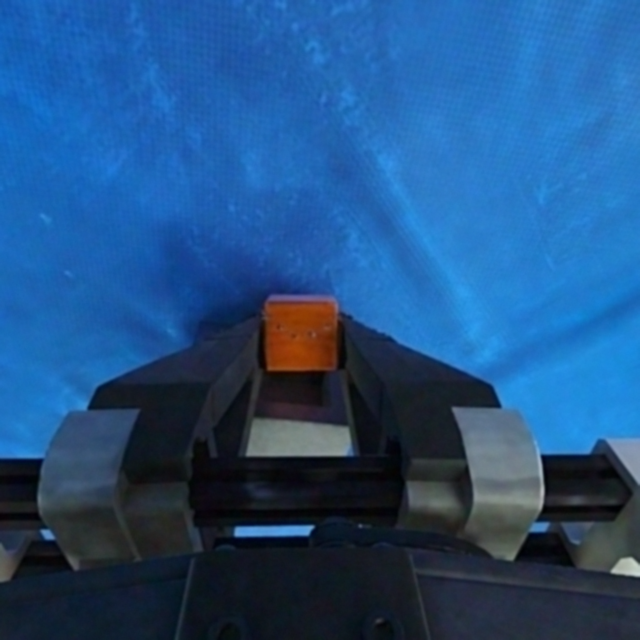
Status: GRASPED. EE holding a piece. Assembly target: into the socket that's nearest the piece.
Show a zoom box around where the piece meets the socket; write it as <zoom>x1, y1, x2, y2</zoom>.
<zoom>190, 270, 390, 470</zoom>
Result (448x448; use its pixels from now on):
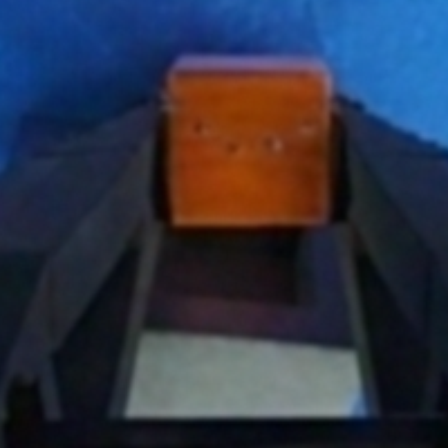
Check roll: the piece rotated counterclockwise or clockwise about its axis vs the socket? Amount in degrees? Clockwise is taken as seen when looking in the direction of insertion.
2.6° clockwise
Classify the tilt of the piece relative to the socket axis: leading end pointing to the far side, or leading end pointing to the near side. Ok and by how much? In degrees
24.8° to the near side
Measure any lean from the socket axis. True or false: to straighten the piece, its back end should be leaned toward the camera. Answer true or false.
true
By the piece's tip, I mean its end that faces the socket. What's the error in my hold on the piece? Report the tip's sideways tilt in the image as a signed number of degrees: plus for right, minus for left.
11.5°
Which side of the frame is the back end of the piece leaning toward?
Left
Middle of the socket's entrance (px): (239, 246)
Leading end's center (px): (248, 205)
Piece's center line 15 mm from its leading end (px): (248, 119)
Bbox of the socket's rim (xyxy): [157, 189, 318, 308]
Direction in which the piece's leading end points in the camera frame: [-0.01, 0.99, 0.15]
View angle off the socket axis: 48.0°
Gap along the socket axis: 0.9 cm
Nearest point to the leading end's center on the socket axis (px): (247, 205)
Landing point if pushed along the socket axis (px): (240, 246)
